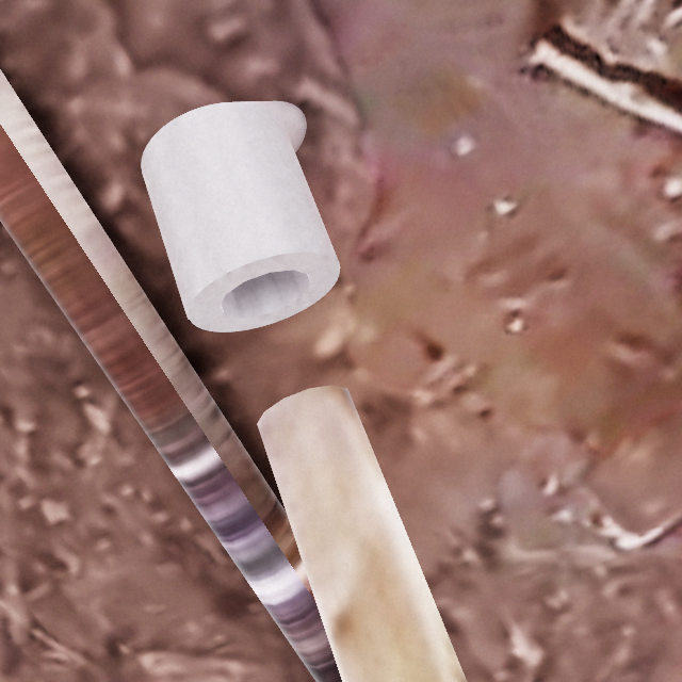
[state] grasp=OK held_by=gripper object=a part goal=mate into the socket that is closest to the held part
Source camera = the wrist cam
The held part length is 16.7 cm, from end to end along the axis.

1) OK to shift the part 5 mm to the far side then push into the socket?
No. Swing the part's back end 8° to the far side, pivoting on its leading end. Then make that move, and slide it straight in.
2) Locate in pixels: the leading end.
[304, 410]
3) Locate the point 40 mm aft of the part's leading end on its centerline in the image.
[384, 627]
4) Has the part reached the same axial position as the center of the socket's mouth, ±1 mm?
no
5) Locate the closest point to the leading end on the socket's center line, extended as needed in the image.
[308, 415]
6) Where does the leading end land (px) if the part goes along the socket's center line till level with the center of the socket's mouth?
[260, 286]
